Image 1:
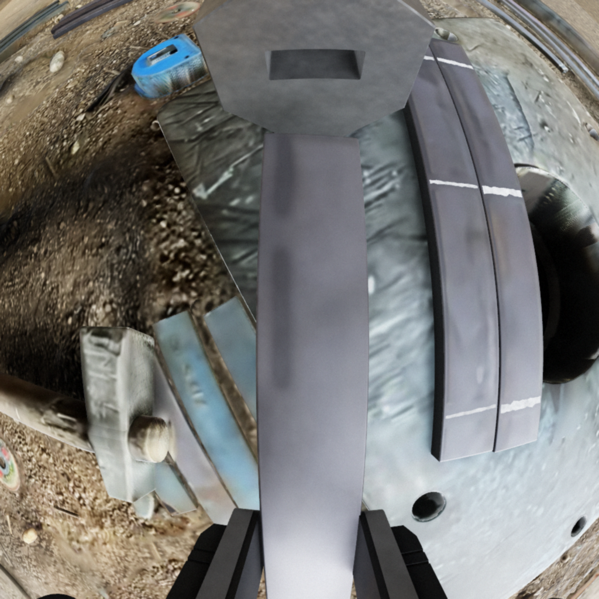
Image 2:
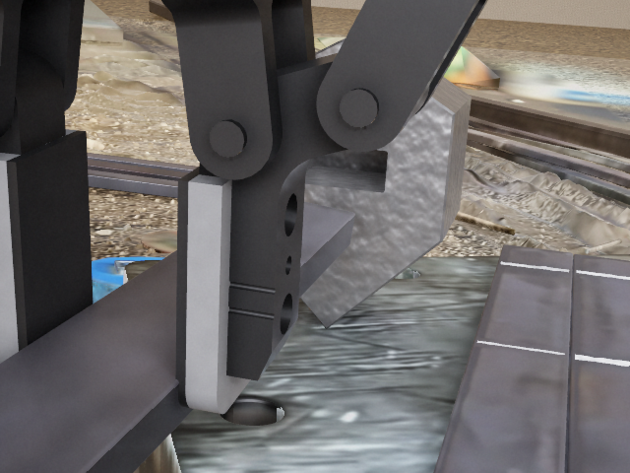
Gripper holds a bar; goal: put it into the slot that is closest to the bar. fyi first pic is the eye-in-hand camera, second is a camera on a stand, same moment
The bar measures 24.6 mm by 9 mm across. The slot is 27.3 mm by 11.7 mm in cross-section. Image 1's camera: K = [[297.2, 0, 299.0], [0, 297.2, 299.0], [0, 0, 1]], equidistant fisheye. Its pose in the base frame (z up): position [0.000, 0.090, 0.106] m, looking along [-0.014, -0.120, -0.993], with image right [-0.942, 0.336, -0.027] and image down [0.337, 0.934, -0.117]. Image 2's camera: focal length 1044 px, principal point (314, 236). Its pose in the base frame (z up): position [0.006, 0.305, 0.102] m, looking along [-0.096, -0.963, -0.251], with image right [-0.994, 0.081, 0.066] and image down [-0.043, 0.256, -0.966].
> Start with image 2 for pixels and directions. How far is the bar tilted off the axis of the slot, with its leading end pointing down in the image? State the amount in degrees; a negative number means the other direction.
-0.4

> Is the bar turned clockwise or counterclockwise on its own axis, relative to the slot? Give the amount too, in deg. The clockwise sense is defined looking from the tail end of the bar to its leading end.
clockwise, 5.4°

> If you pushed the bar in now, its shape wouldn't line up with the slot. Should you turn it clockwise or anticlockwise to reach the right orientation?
Turn it anticlockwise.

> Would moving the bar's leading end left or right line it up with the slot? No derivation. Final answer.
right

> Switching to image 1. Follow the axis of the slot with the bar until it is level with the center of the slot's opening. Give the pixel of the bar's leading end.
(307, 88)

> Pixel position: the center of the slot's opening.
(315, 64)

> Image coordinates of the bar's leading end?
(310, 143)

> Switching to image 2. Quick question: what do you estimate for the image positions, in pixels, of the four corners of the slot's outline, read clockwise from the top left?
(291, 140), (388, 151), (384, 193), (289, 182)

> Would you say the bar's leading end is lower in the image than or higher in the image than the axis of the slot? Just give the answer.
lower

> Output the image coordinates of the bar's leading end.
(307, 218)

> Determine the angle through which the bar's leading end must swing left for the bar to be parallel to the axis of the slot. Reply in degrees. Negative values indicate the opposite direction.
1.3

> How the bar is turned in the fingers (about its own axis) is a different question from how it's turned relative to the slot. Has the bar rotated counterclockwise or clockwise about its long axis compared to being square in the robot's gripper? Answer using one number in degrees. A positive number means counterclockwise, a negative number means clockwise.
-5.7

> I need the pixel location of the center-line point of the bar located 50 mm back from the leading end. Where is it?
(245, 269)

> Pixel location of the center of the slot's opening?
(337, 166)

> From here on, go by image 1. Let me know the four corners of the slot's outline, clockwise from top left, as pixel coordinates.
(264, 51), (365, 51), (360, 79), (268, 80)

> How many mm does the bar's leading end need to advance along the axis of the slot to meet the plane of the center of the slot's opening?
22.7 mm

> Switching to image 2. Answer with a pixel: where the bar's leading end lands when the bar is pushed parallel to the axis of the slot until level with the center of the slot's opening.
(327, 201)

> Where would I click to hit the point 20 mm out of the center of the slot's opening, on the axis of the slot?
(320, 179)

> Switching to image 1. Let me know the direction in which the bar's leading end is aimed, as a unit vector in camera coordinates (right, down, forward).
[0.00, -0.99, 0.11]
